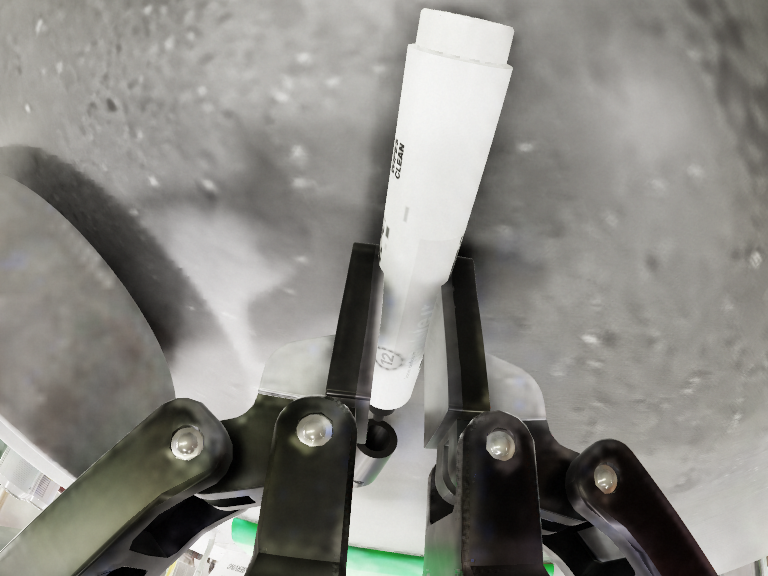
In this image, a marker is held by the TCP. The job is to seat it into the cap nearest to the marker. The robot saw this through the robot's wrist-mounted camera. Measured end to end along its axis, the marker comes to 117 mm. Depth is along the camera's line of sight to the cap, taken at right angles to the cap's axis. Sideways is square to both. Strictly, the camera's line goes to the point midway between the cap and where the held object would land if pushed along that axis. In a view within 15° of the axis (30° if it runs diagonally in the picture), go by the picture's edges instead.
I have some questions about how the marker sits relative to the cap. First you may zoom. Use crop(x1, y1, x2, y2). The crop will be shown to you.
crop(340, 370, 460, 490)
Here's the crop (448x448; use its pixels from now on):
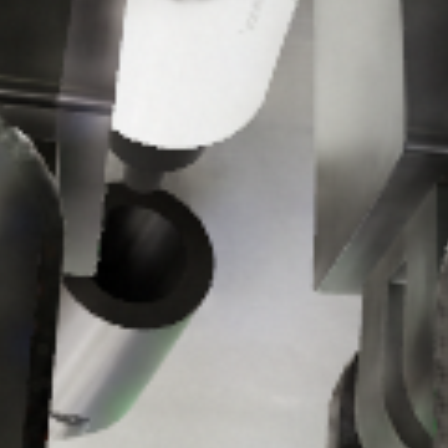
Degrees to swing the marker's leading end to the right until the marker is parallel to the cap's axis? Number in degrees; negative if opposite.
-7
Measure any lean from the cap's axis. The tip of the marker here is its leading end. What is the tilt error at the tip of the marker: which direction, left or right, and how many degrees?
Right, 7°
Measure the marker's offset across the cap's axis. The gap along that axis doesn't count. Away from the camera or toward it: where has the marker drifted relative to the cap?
Away from it
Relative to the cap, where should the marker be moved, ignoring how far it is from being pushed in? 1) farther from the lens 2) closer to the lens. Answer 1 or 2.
2
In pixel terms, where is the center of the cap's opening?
(134, 254)
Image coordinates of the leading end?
(141, 183)
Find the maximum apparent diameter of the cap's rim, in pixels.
109 px
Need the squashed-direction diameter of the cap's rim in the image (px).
94 px
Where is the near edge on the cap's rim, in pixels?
(109, 295)
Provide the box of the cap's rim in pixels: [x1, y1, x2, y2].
[81, 205, 187, 304]
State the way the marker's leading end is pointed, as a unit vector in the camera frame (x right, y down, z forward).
[-0.13, 0.73, 0.67]
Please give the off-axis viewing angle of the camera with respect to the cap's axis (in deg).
29°
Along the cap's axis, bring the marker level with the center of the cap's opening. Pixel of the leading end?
(113, 230)
